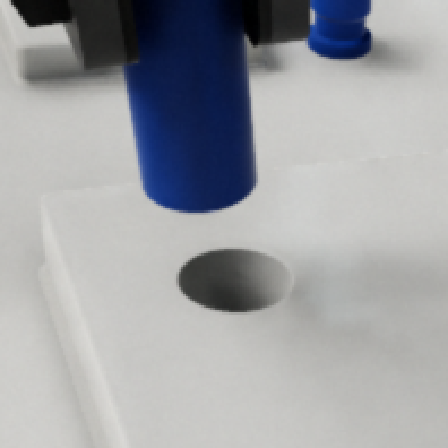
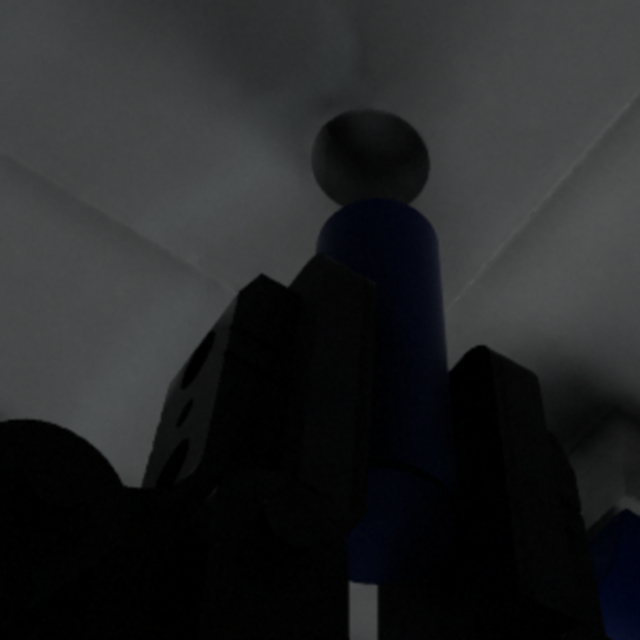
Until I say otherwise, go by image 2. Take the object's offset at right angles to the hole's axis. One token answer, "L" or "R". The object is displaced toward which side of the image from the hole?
R
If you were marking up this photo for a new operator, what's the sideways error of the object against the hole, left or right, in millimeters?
Right, 3.7 mm
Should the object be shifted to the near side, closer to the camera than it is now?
Yes
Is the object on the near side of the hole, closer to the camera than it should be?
No
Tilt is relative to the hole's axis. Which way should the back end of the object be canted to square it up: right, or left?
It should be canted left.
